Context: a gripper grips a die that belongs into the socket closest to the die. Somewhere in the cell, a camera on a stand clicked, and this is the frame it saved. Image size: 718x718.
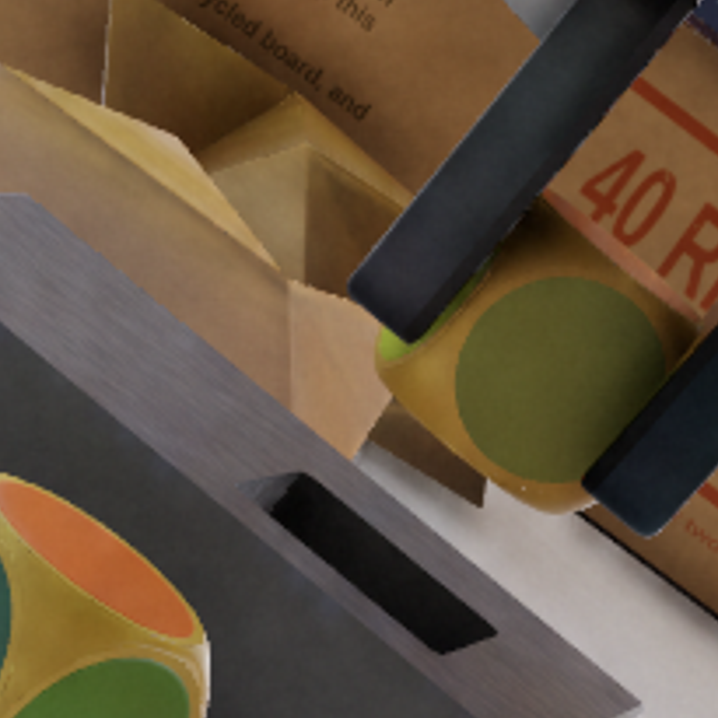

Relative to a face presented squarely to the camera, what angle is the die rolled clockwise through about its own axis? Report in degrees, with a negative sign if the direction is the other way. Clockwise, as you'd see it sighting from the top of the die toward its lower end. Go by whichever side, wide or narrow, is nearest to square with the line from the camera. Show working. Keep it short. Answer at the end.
Across its lower end, its midline runs from [369, 368] to [554, 510]
Square to the camera, that would run from [369, 361] to [556, 518]
So it's rolled about 17° anticlockwise
Answer: -17

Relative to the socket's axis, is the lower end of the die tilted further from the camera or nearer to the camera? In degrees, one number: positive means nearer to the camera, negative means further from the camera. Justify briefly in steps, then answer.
If it were straight, the die would be seen about 79° from end-on
It's seen about 82° from end-on
Its top leans 82 - 79 = 3° further from the camera, so its lower end points nearer to the camera
Answer: 3

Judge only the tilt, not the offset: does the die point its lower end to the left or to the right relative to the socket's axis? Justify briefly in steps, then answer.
Lower end at [462, 440]
10 mm back along its center line: [543, 343]
If it were straight, that would be at [539, 340]
The difference has a component of 4.7 px to the right
At about 12.77 px/mm, that's 4.7 / 12.77 = 0.4 mm
Its top leans asin(0.4 / 10) = 2° that way, so its lower end points to the left
Answer: Left

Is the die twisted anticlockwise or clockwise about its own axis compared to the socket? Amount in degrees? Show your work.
Across its lower end, its midline runs from [369, 368] to [554, 510]
Matched to the socket, that would run from [372, 360] to [553, 519]
So it's rolled about 26° anticlockwise
Answer: Anticlockwise, 26°

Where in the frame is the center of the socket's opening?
[369, 560]

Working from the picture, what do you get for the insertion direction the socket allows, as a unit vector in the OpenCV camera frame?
[-0.61, 0.77, 0.20]

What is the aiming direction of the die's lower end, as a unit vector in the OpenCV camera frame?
[-0.64, 0.75, 0.15]

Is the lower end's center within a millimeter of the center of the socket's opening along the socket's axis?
No

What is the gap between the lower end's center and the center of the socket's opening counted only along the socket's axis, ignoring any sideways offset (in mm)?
12.3 mm

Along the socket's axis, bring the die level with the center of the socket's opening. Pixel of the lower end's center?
[369, 560]
